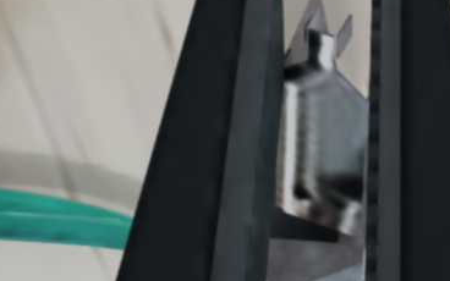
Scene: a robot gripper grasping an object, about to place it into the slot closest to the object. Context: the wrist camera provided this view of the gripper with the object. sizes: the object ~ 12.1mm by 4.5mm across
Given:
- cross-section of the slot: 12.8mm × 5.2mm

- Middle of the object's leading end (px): (324, 212)
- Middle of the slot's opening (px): (291, 224)
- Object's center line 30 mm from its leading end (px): (327, 51)
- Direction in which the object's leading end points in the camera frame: [0.02, 0.73, 0.68]
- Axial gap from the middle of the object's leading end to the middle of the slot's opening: 2.8 mm
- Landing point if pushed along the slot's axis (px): (324, 224)
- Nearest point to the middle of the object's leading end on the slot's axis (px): (291, 211)

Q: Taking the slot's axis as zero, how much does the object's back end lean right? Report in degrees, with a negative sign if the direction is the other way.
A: 0

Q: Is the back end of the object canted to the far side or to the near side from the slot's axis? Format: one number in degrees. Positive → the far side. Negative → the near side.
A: 0

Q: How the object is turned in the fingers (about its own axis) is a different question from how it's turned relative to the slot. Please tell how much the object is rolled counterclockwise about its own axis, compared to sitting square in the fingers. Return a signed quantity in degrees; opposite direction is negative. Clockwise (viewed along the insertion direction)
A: -21

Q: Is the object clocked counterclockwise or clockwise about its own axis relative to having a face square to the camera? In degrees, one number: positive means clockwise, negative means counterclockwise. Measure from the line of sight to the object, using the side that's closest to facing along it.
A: 22

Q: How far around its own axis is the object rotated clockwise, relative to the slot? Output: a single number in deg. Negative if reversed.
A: 19

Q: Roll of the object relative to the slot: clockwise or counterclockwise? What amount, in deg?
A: Clockwise, 19°
